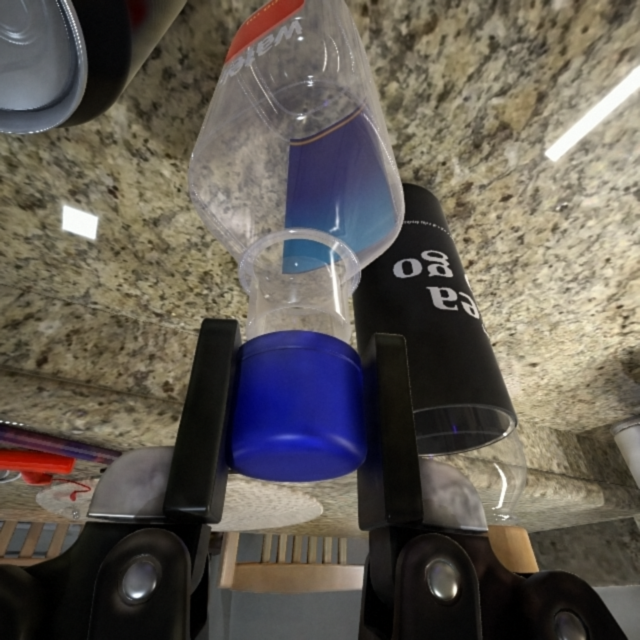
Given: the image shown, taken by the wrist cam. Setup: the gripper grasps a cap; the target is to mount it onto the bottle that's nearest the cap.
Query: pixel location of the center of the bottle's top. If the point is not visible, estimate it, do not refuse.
[298, 335]
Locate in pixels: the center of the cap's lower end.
[297, 366]
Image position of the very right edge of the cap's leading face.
[360, 367]
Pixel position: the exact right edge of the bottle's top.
[351, 336]
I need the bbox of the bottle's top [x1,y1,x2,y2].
[245, 301, 351, 362]
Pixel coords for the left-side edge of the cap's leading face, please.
[232, 365]
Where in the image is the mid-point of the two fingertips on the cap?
[299, 344]
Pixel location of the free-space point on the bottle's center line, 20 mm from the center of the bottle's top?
[297, 414]
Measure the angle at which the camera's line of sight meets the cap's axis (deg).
60°
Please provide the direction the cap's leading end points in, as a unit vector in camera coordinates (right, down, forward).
[-0.01, -0.80, 0.60]
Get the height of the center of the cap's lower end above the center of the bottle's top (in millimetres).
5.9 mm
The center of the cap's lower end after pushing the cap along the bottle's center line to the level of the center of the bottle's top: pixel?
[297, 345]
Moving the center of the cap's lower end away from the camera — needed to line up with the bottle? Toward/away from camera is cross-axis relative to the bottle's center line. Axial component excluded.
no
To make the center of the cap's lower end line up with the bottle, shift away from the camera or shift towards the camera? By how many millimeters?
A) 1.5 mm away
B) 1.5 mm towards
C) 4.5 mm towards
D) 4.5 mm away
C
